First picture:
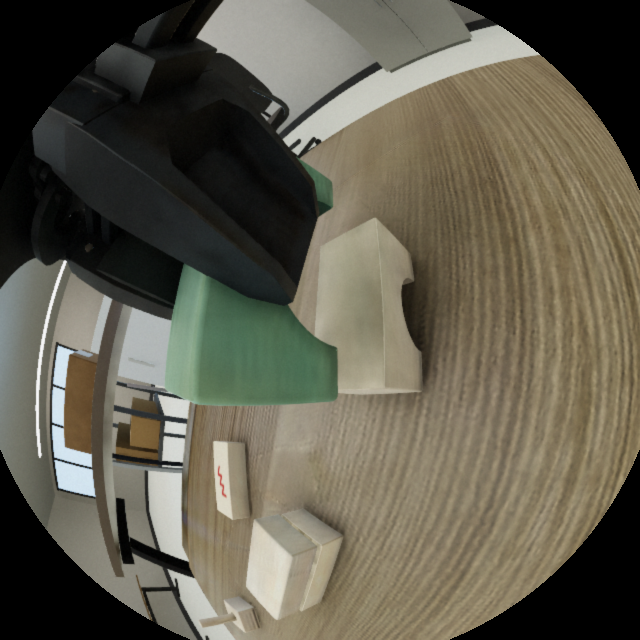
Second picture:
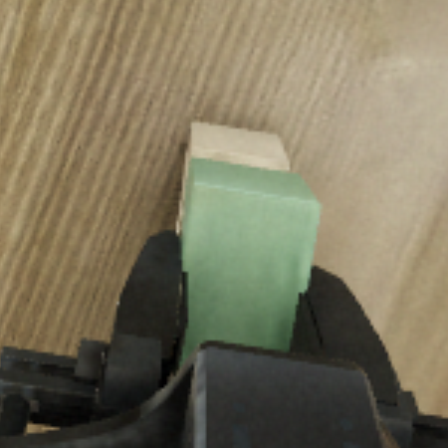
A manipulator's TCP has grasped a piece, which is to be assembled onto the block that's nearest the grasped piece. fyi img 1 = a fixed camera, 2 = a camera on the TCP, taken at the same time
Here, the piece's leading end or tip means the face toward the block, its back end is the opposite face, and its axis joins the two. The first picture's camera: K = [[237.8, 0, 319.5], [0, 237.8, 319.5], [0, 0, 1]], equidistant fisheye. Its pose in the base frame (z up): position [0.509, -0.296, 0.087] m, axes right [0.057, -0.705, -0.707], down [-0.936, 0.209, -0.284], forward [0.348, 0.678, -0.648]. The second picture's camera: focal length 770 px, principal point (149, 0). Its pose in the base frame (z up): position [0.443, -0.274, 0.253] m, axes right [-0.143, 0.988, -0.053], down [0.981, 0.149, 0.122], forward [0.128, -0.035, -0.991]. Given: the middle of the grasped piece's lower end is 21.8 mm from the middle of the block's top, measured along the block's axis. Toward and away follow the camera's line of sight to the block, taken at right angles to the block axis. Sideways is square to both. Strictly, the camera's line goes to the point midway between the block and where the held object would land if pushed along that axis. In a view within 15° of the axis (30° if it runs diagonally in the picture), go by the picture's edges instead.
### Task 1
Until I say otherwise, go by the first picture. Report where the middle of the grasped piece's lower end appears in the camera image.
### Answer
(296, 285)
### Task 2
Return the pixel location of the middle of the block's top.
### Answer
(345, 299)
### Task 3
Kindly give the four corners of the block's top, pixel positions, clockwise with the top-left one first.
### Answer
(319, 245), (375, 215), (385, 389), (309, 391)
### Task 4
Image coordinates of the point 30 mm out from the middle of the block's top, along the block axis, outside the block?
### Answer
(273, 261)
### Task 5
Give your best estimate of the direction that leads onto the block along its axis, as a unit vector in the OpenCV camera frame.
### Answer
[0.71, 0.28, 0.65]
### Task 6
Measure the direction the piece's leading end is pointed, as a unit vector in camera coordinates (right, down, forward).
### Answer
[0.72, 0.20, 0.67]
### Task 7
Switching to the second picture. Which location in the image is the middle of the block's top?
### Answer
(224, 252)
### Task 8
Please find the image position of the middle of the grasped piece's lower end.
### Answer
(227, 273)
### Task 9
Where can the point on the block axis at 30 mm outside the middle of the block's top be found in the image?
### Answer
(229, 303)
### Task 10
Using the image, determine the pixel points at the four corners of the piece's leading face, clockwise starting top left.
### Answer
(190, 154), (301, 172), (264, 390), (155, 371)
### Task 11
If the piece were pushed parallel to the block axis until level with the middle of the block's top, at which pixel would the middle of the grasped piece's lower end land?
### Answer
(224, 238)
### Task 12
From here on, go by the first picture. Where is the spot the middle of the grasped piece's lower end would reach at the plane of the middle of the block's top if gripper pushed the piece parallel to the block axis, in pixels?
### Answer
(346, 309)
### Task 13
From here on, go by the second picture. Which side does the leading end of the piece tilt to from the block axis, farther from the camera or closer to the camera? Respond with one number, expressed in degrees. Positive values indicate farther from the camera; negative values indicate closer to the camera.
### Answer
5
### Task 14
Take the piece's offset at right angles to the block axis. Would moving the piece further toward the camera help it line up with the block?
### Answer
No
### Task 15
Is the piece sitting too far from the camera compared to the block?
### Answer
No
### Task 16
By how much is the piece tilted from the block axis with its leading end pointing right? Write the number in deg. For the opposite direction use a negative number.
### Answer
-2
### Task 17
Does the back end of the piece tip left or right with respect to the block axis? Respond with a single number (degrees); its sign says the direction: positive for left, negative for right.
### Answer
-2
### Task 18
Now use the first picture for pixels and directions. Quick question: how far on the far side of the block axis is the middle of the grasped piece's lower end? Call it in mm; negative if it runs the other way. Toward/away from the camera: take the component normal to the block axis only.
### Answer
-3.1
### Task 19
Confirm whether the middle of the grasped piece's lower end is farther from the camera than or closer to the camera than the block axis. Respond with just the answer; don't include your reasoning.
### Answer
Closer
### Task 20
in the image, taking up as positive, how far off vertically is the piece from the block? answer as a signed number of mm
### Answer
-3.0 mm
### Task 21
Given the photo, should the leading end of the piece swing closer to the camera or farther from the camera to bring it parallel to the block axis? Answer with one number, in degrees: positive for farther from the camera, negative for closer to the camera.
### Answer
-2
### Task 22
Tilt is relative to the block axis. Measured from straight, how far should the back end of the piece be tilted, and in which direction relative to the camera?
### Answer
2°, away from the camera
